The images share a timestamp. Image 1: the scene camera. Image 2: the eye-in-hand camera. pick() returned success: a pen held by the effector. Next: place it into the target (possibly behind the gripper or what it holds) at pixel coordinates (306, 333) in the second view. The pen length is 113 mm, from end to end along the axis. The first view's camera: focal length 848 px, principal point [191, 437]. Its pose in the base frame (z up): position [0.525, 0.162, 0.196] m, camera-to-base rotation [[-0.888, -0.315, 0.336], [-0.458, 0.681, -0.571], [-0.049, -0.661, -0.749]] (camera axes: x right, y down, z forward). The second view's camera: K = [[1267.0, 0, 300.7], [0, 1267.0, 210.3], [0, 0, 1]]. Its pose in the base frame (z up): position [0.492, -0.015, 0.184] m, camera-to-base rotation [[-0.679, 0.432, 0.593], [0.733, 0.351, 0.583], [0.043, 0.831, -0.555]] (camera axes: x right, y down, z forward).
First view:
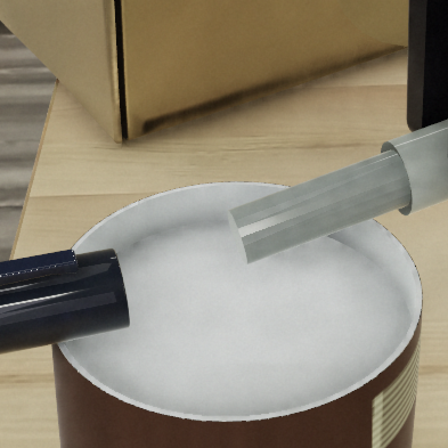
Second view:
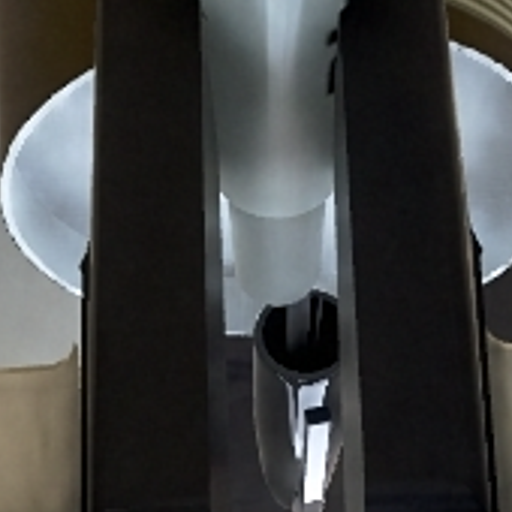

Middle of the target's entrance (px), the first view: [121, 288]
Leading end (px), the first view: [237, 237]
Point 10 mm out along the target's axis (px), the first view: [184, 275]
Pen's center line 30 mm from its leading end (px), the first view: [415, 171]
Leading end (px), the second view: [277, 265]
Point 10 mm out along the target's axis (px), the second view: [308, 290]
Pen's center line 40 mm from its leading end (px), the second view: [276, 75]
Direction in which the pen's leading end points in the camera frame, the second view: [-0.01, 0.39, 0.92]
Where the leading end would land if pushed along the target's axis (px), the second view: [275, 352]
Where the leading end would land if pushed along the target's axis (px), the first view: [115, 261]

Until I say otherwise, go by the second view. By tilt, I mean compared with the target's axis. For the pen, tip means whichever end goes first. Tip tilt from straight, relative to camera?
11° away from the camera.

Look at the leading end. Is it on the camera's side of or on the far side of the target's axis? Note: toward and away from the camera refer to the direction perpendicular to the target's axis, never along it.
Camera's side

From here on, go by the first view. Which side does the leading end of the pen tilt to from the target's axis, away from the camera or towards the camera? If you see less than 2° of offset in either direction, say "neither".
Away

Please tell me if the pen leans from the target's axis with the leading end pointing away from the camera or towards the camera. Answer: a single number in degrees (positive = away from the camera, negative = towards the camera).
5
